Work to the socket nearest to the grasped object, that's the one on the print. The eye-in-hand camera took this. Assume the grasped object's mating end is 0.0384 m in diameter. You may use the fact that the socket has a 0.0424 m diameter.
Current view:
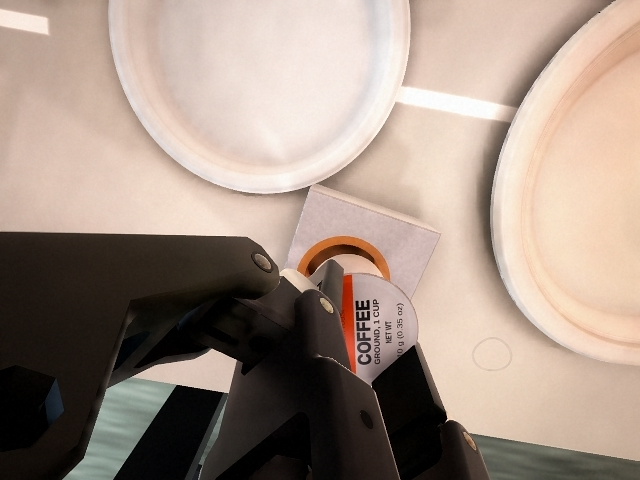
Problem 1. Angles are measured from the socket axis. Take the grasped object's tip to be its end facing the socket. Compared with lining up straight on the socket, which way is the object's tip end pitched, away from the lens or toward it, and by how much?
Away from the lens, 4°
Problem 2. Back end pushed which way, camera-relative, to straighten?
Away from the camera.
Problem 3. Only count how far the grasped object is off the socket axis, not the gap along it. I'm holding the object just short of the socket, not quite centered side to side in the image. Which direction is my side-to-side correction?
Leftward.
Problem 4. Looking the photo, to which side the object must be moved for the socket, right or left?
Left
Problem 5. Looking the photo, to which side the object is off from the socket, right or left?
Right
